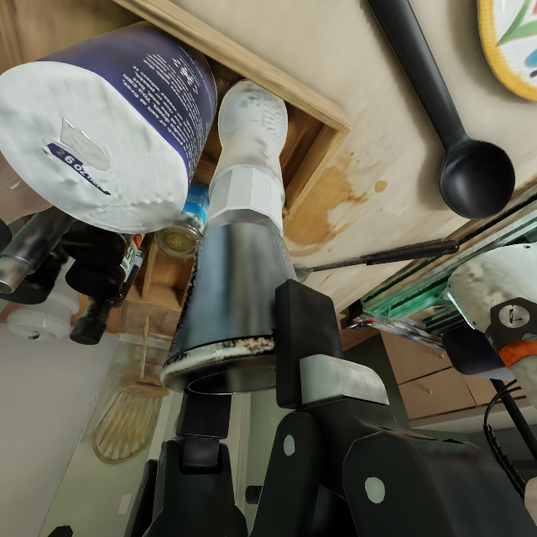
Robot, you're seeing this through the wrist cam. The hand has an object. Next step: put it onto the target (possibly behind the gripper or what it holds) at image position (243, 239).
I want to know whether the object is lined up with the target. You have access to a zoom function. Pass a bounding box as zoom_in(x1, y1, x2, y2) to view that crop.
zoom_in(100, 150, 390, 440)
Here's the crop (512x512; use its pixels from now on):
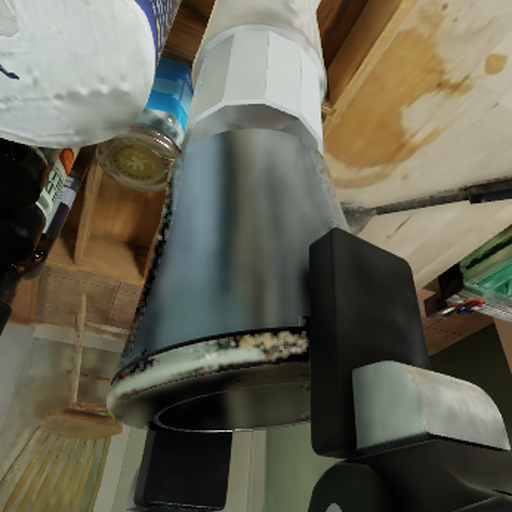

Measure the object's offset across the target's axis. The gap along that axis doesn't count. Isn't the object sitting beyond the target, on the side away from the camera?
Yes

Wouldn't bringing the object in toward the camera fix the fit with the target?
Yes

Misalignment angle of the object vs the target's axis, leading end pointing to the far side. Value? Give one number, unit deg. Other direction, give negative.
-4

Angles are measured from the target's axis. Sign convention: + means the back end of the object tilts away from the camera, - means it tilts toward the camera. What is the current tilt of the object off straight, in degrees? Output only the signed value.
+4
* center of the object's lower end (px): [250, 185]
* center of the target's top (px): [253, 157]
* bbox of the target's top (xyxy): [183, 100, 322, 202]
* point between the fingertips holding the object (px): [268, 294]
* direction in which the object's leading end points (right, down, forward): [-0.11, -0.82, 0.57]
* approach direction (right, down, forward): [-0.01, -0.77, 0.64]
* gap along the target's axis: 5 mm
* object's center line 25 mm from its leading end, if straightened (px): [244, 256]
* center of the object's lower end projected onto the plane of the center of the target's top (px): [251, 173]
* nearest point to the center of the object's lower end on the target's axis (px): [252, 170]
